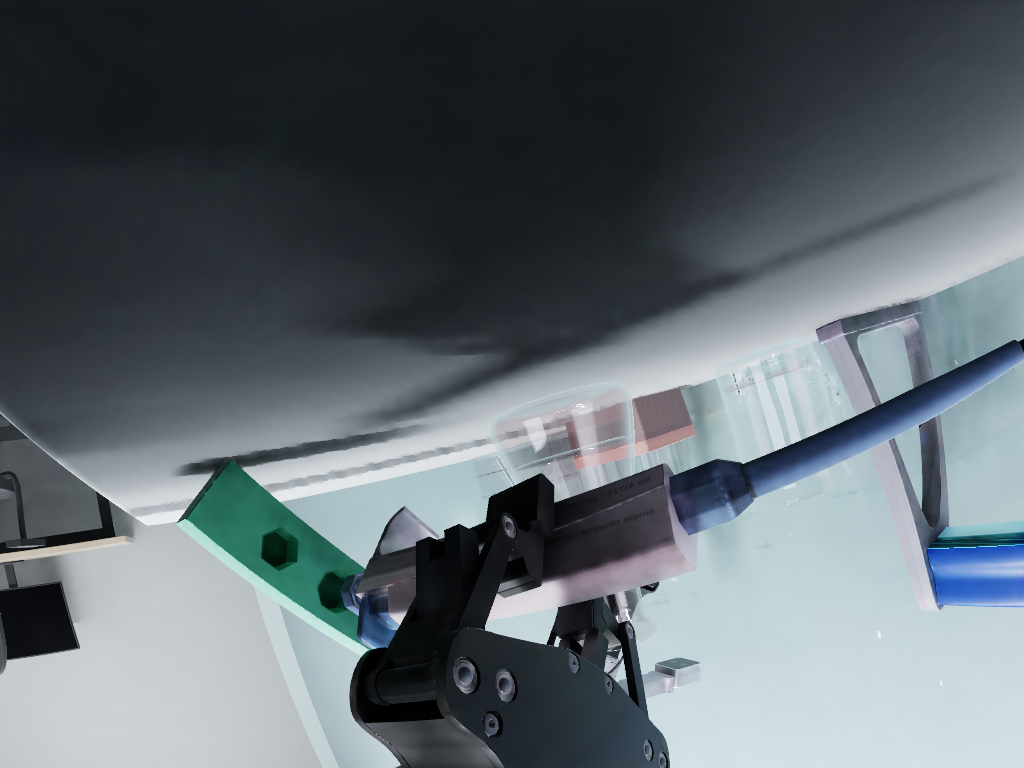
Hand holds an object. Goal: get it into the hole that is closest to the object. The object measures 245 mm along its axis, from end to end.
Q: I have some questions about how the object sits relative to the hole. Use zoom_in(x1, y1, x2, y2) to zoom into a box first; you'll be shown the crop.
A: zoom_in(290, 540, 420, 670)
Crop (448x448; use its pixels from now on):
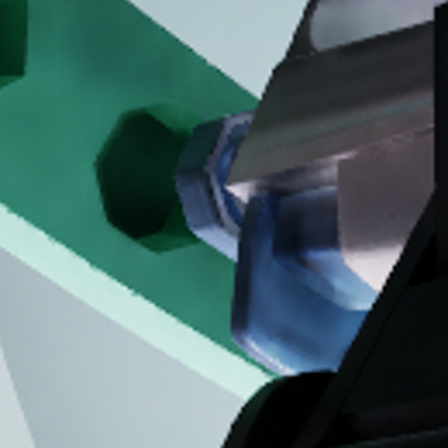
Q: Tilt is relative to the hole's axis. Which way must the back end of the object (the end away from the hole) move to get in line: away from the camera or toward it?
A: Toward it
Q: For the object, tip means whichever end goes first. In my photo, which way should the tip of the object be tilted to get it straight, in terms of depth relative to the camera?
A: Away from the camera
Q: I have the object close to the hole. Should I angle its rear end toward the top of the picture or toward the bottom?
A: Bottom
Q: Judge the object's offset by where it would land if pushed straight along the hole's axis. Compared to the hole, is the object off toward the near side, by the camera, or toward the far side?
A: Toward the far side, 2 mm.
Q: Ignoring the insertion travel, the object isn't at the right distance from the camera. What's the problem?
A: It's too far from the camera.
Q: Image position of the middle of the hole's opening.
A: [165, 177]
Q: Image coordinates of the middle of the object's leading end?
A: [234, 187]
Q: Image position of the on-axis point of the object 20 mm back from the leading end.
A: [337, 168]
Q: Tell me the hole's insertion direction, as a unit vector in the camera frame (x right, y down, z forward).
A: [-0.71, 0.30, 0.64]
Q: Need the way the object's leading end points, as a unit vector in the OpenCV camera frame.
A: [-0.79, 0.40, 0.46]
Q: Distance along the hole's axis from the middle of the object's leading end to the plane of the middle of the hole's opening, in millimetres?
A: 16 mm
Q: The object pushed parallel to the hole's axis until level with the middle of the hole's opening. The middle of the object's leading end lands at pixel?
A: [178, 181]
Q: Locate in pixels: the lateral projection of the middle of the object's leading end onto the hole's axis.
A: [220, 182]
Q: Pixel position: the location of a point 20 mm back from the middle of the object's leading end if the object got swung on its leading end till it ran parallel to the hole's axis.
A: [317, 194]
